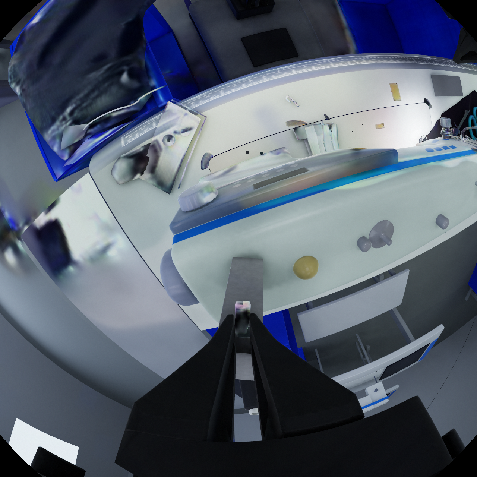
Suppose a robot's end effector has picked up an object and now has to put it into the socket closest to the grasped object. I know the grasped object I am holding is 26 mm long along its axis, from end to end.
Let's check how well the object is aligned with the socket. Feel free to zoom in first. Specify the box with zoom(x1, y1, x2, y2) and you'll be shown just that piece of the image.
zoom(200, 280, 300, 380)
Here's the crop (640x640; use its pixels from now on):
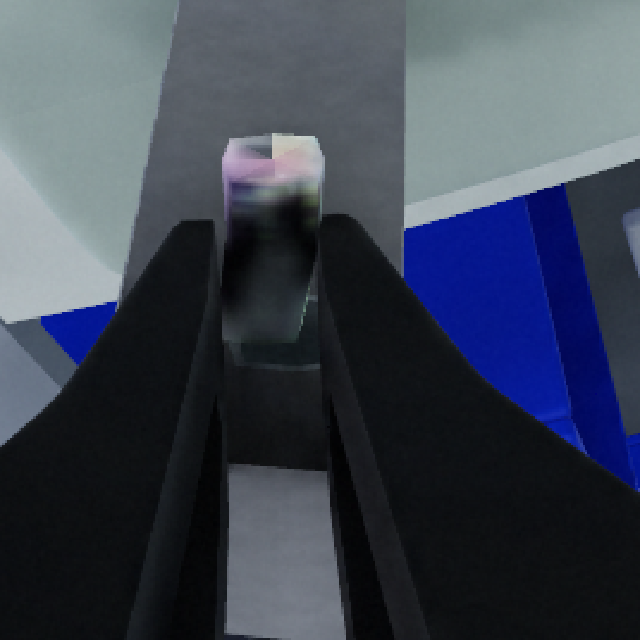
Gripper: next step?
Swing the object's back end 6 degrees away from the viewer, pivoting on its leading end. Move the object 3.3 mm to the right. Then push it straight in.
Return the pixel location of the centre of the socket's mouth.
x=295, y=332
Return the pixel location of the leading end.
x=259, y=322
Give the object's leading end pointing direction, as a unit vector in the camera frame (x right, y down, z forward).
[-0.03, 0.80, 0.60]
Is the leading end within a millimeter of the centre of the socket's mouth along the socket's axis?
Yes
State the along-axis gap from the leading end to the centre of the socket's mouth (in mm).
0.9 mm
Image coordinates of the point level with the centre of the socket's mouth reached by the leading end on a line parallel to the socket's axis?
x=259, y=328
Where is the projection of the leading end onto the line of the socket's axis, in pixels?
x=296, y=326
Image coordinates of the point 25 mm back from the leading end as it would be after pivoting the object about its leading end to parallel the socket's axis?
x=276, y=140
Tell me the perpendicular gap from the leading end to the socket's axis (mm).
3.3 mm
